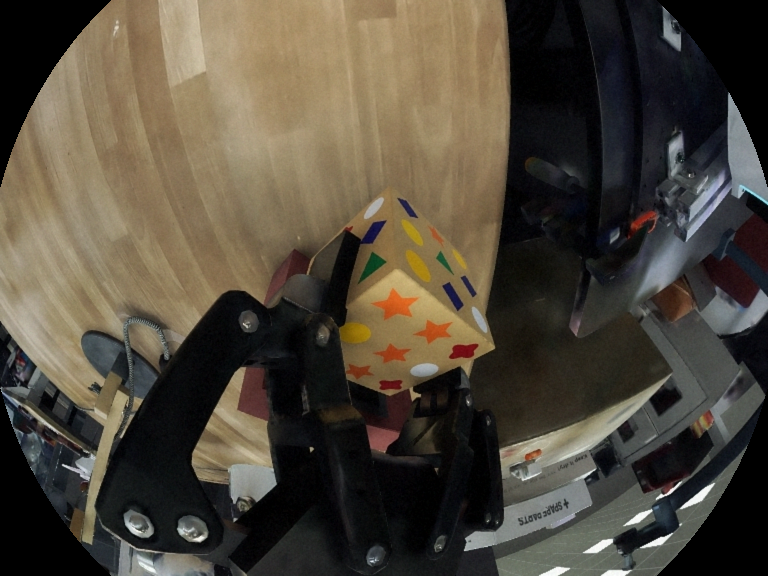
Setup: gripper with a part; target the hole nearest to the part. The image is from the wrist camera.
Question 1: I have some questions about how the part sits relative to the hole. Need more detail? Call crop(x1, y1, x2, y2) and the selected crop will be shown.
crop(180, 220, 480, 520)
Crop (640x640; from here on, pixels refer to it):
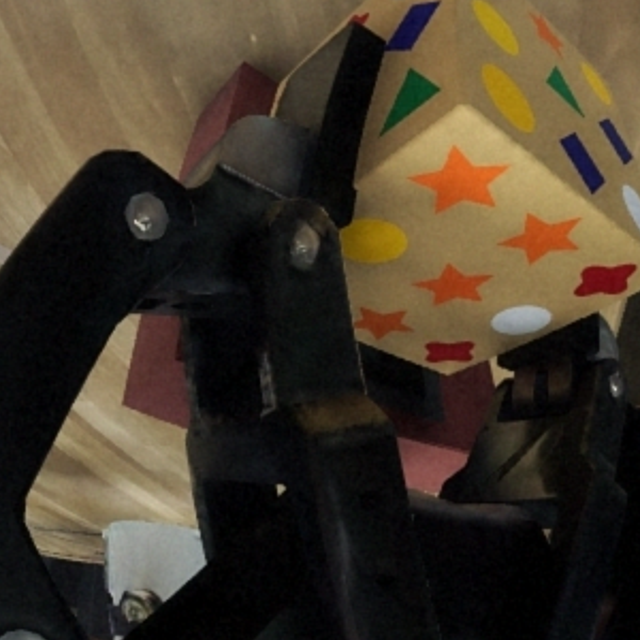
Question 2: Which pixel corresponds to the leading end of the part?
(357, 228)
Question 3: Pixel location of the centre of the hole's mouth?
(337, 274)
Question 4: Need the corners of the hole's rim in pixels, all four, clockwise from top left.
(257, 150), (407, 239), (427, 401), (230, 326)
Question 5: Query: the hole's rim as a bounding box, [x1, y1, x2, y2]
[230, 150, 427, 401]
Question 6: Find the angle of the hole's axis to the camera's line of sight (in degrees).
53
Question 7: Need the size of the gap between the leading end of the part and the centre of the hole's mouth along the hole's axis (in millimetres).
21.1
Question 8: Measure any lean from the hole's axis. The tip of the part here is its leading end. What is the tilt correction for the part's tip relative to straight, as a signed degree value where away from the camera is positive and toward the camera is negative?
-7°
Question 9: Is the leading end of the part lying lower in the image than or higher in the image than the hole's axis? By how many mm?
5.6 mm higher
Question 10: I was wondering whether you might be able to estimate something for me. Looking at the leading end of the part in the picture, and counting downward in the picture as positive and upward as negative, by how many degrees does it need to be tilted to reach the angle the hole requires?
+4°
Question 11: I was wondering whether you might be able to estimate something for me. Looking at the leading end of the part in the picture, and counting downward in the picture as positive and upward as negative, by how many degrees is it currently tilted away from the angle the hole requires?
-4°
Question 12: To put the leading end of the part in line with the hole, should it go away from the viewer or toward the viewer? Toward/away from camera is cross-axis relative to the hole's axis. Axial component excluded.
Away
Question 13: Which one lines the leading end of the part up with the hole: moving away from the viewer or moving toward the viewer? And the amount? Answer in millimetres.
10.8 mm away
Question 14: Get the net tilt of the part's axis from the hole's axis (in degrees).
8
